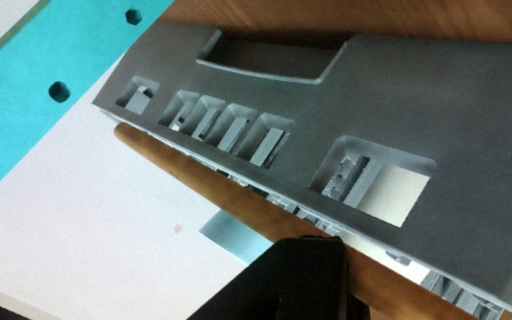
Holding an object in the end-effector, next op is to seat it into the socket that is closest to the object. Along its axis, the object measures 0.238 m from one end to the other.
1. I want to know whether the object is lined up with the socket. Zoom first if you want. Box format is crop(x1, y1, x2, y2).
crop(0, 30, 160, 190)
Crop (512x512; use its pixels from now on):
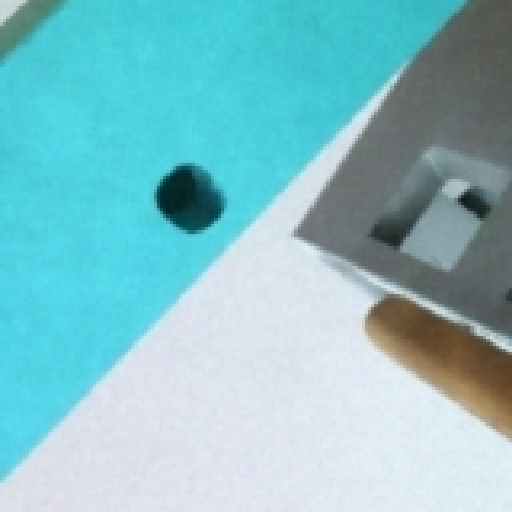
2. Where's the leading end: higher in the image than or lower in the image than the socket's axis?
Lower
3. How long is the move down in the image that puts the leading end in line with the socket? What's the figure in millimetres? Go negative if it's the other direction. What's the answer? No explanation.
-5
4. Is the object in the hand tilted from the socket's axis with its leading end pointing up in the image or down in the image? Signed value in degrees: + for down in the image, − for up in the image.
-1
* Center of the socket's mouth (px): (191, 198)
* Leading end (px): (392, 324)
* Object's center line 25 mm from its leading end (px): (468, 370)
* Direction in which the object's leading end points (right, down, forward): [-0.51, -0.23, 0.83]
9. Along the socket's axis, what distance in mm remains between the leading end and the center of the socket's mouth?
Can't tell exactly from nearly end-on: roughly 70 to 100 mm. A side view would help.
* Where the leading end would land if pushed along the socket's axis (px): (207, 226)
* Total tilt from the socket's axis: 1°
